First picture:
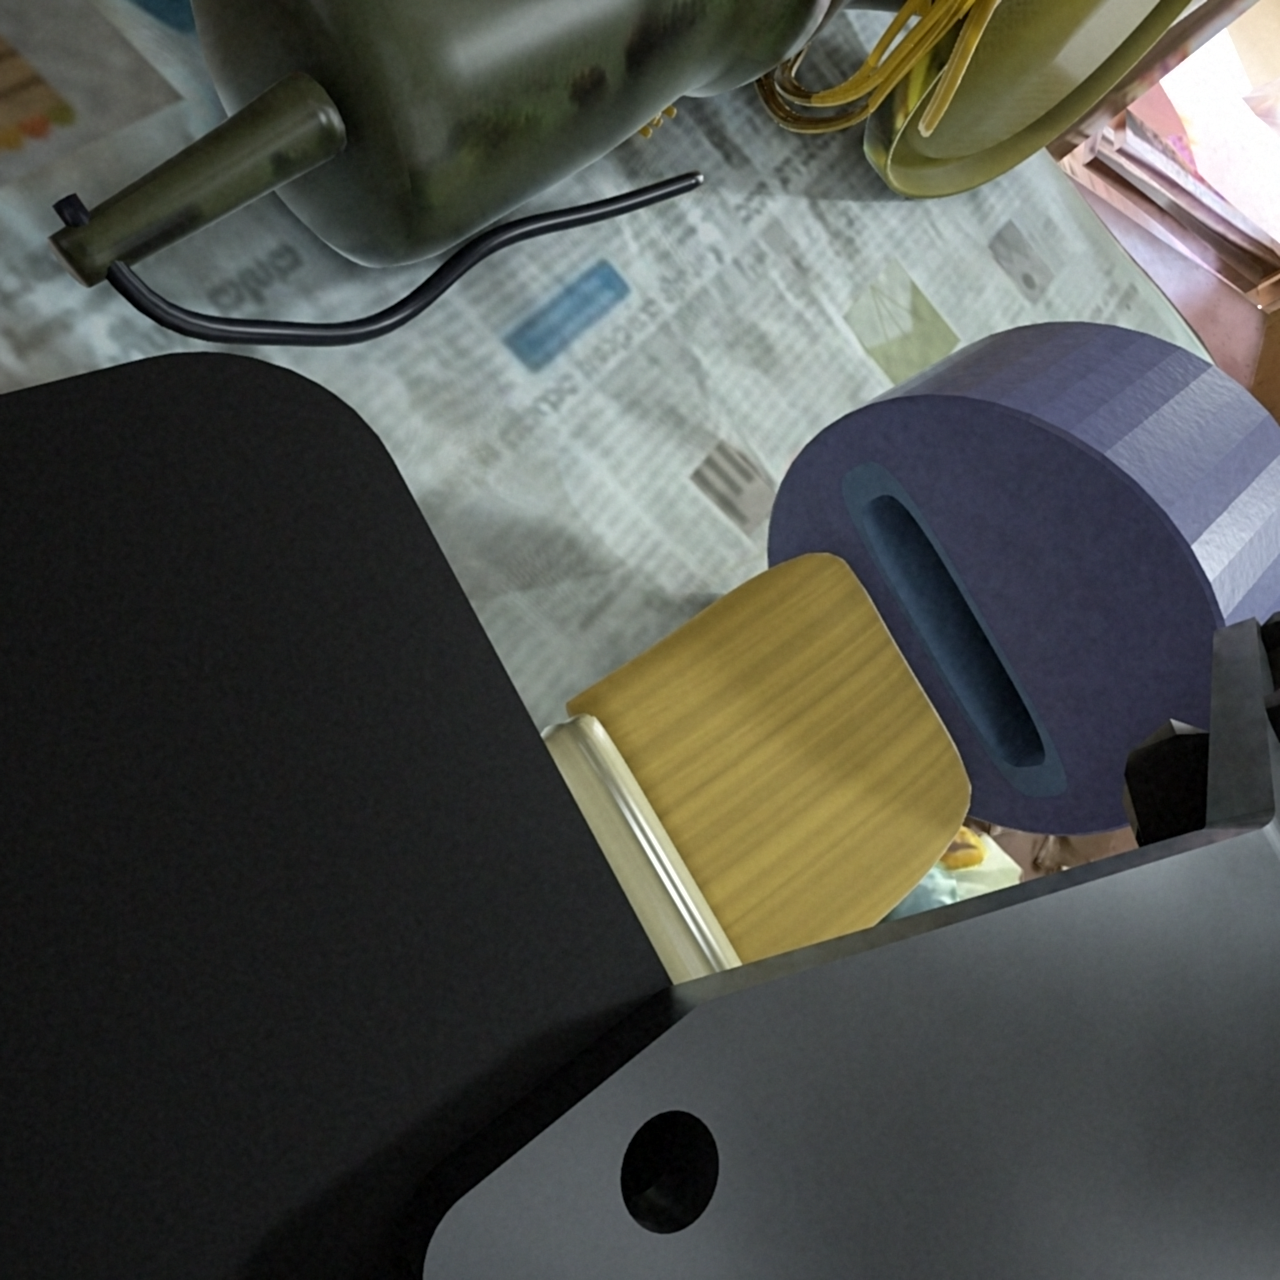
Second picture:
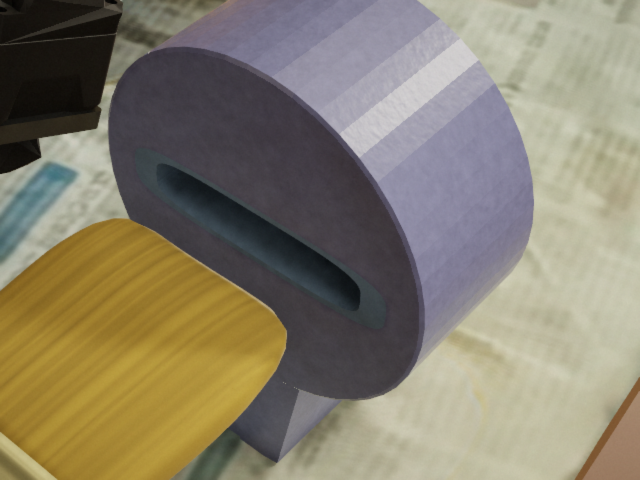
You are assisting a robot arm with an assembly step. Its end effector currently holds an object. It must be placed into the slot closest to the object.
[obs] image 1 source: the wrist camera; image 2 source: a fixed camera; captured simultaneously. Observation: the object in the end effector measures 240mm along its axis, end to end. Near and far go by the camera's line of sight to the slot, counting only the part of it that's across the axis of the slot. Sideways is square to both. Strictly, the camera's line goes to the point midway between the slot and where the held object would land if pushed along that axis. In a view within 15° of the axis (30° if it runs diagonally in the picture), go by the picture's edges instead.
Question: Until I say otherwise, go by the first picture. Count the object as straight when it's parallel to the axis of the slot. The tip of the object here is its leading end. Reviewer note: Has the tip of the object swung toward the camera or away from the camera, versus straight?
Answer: The tip has swung 4° toward the camera.
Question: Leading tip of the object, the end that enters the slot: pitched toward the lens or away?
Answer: Toward the lens
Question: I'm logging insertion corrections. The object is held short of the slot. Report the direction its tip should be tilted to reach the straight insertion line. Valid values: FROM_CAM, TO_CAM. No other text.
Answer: FROM_CAM
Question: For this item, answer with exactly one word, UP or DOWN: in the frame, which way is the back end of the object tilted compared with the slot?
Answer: UP
